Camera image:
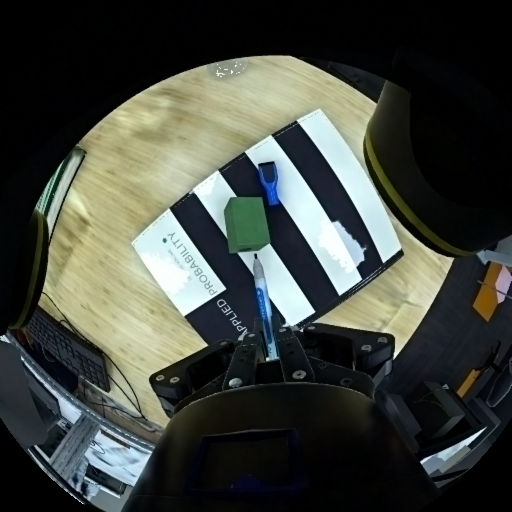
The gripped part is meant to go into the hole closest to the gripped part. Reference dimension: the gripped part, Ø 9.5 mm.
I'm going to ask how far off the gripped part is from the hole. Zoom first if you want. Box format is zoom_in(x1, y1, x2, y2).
zoom_in(210, 220, 310, 320)
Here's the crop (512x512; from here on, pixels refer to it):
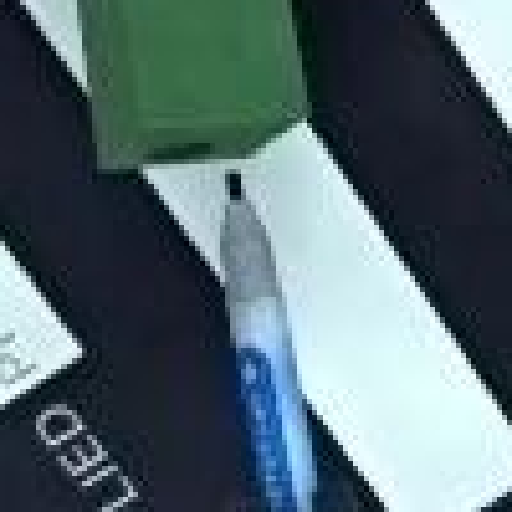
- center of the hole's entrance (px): (180, 152)
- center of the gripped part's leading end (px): (231, 171)
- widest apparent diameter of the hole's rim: 65 px
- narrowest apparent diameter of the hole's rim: 14 px
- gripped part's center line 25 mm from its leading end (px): (258, 317)
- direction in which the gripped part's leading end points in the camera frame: [-0.18, -0.97, 0.16]
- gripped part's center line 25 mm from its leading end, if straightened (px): (257, 317)
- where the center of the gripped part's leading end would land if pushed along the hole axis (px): (227, 147)

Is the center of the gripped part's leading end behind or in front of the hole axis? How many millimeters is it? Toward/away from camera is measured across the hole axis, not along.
Unclear from this view: probably between 11.0 mm in front and 6.0 mm behind. A closer look or another angle would help.

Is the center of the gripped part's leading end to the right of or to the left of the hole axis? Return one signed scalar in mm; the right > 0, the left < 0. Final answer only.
+8.1

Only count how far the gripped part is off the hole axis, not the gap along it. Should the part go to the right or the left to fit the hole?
It should go to the left.
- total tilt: 1°
